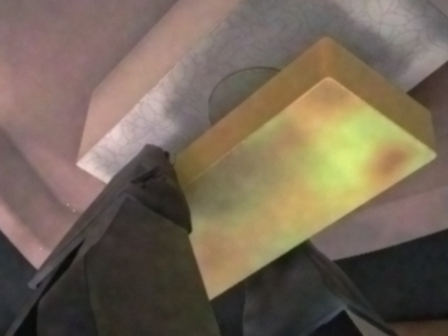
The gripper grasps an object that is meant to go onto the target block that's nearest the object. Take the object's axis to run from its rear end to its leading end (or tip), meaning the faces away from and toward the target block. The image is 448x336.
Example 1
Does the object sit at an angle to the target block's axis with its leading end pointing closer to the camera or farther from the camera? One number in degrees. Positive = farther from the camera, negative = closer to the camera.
-4
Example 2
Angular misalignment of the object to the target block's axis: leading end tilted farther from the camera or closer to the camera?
Closer
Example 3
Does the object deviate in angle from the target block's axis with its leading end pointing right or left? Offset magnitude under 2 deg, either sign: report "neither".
neither
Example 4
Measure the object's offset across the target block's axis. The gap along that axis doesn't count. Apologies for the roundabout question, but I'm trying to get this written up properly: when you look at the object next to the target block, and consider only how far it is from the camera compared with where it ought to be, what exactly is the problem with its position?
It's too far from the camera
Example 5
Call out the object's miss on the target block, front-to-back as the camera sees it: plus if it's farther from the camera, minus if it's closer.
+9.5 mm
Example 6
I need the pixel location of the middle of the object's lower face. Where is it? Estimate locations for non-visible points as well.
(223, 191)
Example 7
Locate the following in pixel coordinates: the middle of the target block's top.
(259, 113)
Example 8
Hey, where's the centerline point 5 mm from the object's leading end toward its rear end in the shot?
(222, 212)
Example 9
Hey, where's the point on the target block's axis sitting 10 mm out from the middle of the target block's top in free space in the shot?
(258, 149)
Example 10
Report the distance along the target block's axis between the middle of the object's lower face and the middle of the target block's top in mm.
10.9 mm
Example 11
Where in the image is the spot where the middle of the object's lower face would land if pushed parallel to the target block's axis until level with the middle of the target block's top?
(226, 151)
